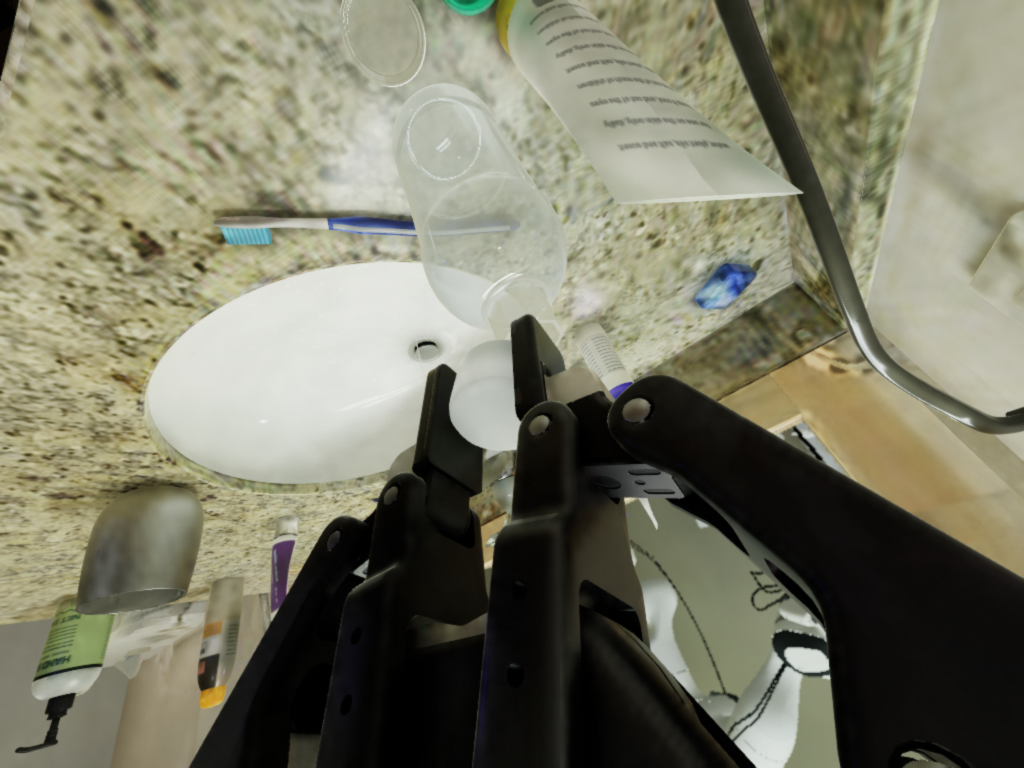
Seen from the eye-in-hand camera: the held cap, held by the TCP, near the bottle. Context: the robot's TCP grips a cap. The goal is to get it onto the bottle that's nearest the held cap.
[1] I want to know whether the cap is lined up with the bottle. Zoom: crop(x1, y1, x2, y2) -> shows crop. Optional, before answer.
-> crop(350, 210, 600, 460)
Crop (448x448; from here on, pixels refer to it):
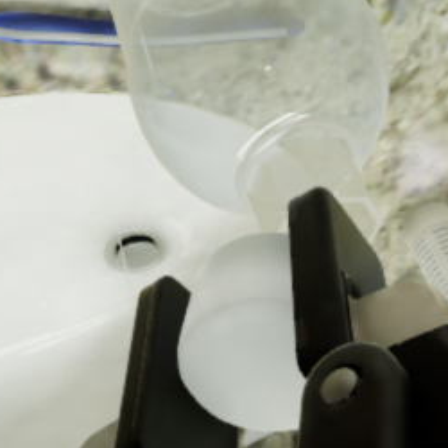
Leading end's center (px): (274, 303)
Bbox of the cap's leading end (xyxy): [193, 231, 355, 364]
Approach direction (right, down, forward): [-0.28, -0.80, 0.53]
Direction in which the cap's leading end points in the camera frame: [0.05, -0.59, 0.81]
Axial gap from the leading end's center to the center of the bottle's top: 14 mm
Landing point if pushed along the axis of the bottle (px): (253, 243)
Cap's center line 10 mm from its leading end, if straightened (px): (289, 349)
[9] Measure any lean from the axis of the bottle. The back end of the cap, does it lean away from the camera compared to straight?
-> No
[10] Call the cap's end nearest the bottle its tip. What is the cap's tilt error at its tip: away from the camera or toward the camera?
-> The tip is off by 25° away from the camera.
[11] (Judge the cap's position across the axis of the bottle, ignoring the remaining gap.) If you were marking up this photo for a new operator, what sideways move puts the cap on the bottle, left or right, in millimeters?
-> Right, 14 mm
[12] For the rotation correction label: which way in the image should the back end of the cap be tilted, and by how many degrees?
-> Right, 13°
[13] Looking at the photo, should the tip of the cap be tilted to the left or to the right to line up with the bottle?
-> To the left.
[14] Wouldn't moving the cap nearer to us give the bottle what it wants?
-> No
